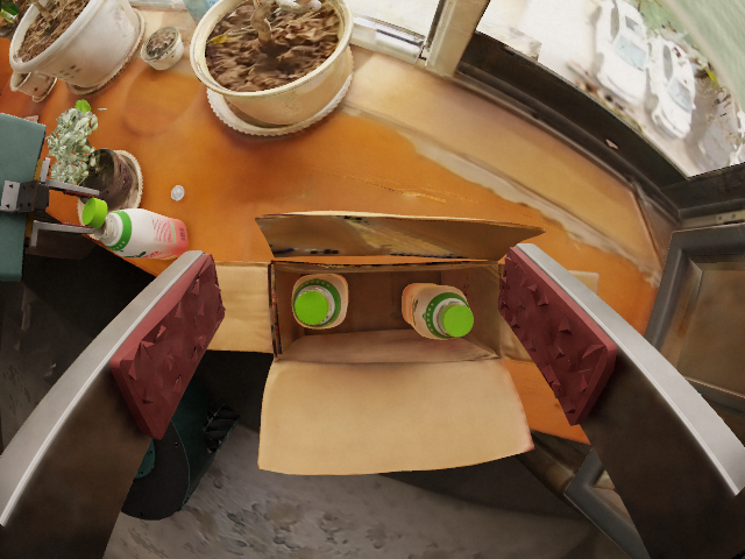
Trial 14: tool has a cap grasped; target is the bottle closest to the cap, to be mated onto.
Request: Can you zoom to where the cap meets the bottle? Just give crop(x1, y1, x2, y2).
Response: crop(50, 130, 170, 250)
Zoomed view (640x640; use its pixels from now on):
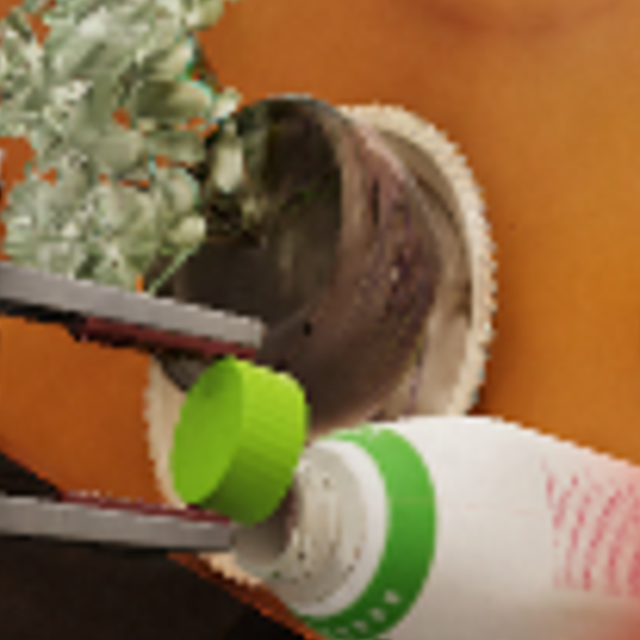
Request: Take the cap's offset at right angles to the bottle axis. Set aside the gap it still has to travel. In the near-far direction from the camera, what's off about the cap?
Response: It's too near the camera.
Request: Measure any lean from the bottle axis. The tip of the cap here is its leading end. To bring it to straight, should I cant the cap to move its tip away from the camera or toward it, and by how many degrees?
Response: Tip away from the camera, 15°
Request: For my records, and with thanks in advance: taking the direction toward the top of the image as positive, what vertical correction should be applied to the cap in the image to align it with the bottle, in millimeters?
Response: -13.6 mm
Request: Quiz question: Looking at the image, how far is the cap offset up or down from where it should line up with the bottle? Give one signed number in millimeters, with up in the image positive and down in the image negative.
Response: +13.6 mm
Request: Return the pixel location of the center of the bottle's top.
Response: (264, 518)
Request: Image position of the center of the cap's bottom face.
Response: (264, 451)
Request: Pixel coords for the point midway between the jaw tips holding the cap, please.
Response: (232, 440)
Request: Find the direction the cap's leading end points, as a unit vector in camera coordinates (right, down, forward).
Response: [0.19, 0.12, 0.97]
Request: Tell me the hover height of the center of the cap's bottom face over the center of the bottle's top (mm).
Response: 8.3
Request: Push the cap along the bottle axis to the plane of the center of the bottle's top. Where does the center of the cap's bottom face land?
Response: (288, 456)
